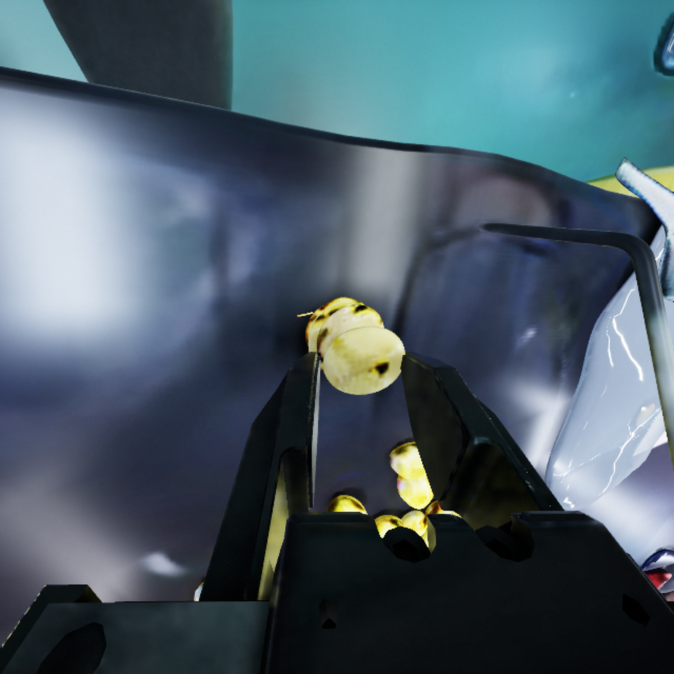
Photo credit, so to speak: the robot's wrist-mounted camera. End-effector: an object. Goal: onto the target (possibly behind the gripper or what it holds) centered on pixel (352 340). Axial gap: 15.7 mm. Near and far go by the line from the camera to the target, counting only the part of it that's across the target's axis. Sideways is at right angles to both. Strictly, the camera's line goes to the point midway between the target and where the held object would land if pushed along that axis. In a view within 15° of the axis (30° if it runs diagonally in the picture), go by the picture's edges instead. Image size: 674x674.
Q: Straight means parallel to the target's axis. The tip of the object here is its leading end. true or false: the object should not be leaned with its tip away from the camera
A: true

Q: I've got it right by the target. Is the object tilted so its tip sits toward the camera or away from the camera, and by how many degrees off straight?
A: Tip away from the camera, 3°
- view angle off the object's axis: 38 degrees

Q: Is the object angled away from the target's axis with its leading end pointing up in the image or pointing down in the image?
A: up

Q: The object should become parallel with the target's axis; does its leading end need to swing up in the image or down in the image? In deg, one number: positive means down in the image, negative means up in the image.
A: 17
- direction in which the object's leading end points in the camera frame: [-0.12, -0.52, 0.85]
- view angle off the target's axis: 33 degrees
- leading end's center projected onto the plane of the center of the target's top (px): (348, 344)
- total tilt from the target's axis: 17 degrees
